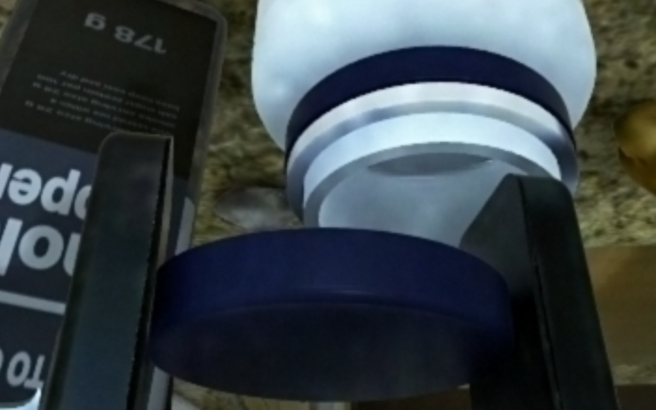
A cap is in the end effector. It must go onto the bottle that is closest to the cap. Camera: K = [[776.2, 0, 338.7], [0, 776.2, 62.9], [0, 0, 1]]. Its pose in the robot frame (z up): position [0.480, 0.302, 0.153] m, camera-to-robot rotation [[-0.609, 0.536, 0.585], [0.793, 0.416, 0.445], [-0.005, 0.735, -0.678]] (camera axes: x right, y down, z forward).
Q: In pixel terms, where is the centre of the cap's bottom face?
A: (328, 299)

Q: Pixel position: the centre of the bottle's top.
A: (433, 220)

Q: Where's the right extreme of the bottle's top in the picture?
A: (566, 216)

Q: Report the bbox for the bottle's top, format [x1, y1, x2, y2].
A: [303, 141, 566, 281]

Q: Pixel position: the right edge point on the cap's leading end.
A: (507, 296)

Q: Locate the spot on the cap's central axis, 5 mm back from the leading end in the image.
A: (327, 346)

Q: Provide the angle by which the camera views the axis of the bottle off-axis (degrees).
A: 59°

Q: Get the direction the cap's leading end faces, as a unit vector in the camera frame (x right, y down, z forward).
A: [0.00, -0.81, 0.59]

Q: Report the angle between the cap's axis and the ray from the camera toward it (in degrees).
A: 71°

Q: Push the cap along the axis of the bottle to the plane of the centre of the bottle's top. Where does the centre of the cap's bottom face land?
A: (329, 192)

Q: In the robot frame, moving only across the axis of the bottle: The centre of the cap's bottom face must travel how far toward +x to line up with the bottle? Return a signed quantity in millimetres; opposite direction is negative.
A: -3.0

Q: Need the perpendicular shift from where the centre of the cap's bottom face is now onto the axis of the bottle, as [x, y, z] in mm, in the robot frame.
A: [-3.0, 14.1, 0.0]

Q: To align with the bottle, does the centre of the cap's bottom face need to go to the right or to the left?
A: Right

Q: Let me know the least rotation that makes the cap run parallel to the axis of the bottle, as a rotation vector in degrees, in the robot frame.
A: [4, -5, 0]

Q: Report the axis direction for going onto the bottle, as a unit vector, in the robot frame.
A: [0.00, 0.00, -1.00]

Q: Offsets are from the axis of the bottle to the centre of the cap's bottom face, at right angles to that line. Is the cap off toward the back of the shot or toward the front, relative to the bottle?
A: Toward the front

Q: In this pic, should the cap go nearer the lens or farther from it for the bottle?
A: Farther

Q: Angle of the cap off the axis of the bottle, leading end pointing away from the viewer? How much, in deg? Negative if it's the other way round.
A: -7

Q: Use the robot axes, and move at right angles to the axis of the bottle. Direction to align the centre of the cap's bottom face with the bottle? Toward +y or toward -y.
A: +y
